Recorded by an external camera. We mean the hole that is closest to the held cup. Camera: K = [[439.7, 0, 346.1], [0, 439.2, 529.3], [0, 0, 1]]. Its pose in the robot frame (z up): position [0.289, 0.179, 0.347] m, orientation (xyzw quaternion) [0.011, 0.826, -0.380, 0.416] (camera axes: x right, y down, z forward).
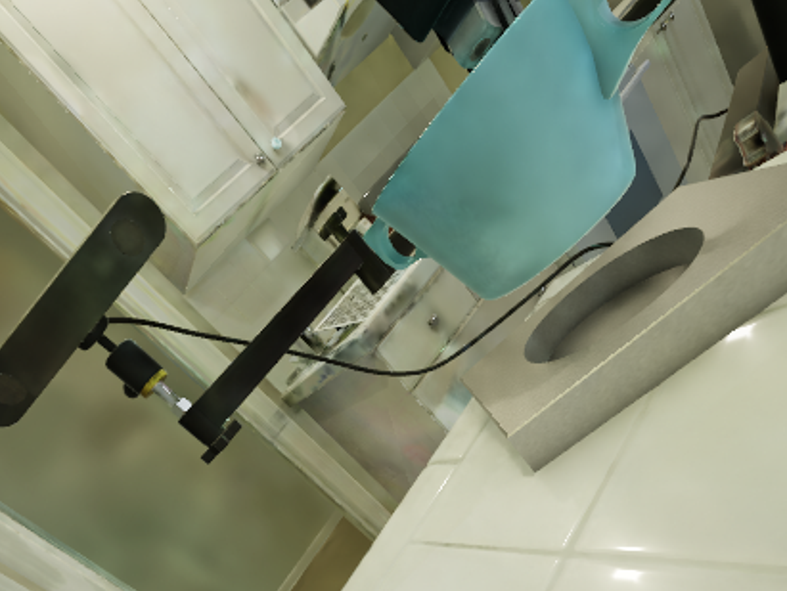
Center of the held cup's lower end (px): (553, 242)
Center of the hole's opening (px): (602, 299)
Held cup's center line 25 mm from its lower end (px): (521, 191)
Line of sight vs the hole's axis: 70°
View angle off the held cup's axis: 79°
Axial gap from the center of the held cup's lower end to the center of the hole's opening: 35 mm
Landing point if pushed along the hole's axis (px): (593, 307)
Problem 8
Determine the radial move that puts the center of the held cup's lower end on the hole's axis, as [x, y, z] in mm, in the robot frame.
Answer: [-4.2, -2.3, 0.0]
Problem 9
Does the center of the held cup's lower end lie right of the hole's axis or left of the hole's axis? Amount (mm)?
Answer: 4 mm left
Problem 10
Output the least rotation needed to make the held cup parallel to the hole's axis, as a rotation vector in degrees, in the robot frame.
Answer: [-2, 0, 0]
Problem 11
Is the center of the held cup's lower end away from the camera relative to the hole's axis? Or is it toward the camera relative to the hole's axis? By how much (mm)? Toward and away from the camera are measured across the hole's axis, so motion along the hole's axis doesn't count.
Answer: Unclear from this view: probably between 9 mm toward and 2 mm away. I'd look again from closer, or from another side.
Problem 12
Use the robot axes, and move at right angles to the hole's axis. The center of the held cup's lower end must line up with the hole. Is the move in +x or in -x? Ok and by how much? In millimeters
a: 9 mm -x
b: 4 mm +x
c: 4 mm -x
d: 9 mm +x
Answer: c
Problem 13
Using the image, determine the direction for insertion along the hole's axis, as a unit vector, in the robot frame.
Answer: [0.00, 0.00, -1.00]
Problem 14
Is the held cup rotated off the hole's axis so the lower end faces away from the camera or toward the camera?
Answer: Toward
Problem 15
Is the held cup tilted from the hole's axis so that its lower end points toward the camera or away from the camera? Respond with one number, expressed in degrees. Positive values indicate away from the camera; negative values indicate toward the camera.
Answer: -2
